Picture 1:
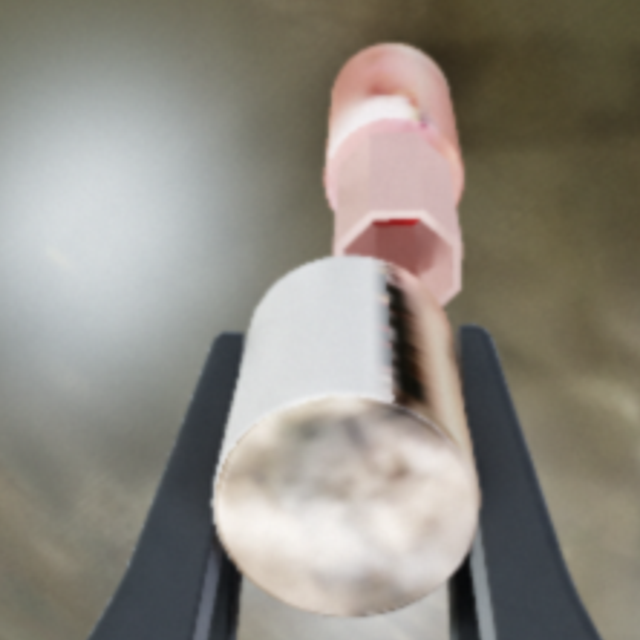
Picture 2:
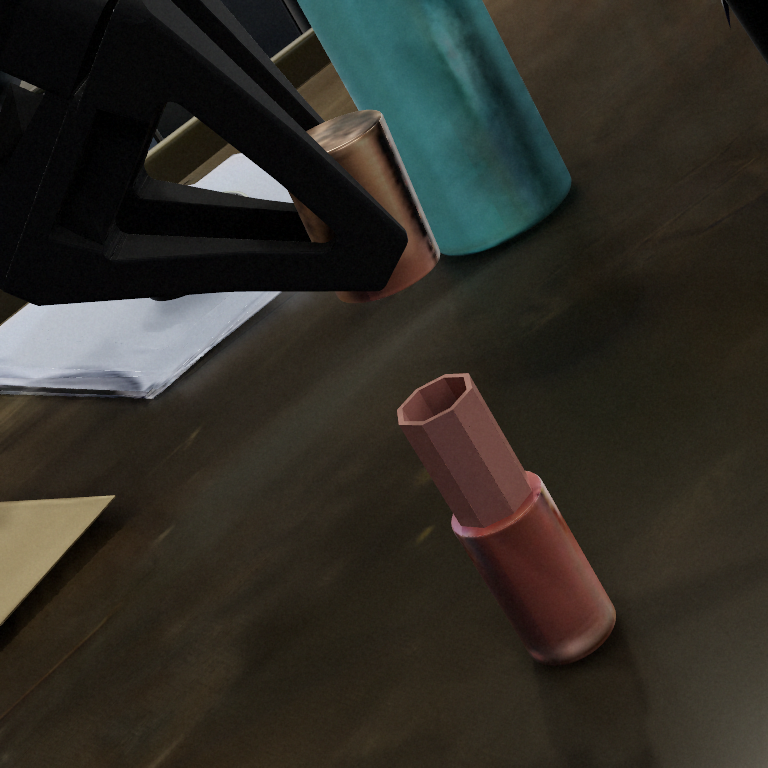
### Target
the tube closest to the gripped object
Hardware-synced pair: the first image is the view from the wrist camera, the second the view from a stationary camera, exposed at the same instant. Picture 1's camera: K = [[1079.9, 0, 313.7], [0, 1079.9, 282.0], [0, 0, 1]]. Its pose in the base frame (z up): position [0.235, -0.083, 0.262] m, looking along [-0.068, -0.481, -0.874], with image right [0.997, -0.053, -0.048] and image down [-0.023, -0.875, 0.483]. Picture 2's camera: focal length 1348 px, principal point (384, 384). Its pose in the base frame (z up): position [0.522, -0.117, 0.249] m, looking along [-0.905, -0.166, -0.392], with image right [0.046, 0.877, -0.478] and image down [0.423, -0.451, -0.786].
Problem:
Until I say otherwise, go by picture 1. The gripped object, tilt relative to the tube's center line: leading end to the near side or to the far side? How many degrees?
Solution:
far side, 6°
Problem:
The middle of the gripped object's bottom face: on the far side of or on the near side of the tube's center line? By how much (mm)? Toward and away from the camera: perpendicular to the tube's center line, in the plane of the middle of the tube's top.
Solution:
near side, 5 mm
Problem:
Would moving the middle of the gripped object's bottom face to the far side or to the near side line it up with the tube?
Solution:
far side
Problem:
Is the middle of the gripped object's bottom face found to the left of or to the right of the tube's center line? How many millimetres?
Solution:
left, 7 mm
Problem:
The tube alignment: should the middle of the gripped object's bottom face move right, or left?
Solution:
right
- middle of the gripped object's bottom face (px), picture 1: (349, 349)
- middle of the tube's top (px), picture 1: (397, 268)
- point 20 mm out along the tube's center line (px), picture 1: (400, 337)
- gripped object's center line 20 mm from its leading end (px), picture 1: (347, 429)
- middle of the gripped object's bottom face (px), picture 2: (388, 275)
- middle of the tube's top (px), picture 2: (433, 398)
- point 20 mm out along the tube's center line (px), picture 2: (393, 330)
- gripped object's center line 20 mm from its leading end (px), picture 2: (355, 198)
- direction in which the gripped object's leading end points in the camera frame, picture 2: [0.38, 0.82, 0.42]
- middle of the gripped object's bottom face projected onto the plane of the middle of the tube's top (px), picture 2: (449, 378)
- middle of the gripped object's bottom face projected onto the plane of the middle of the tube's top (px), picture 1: (353, 241)
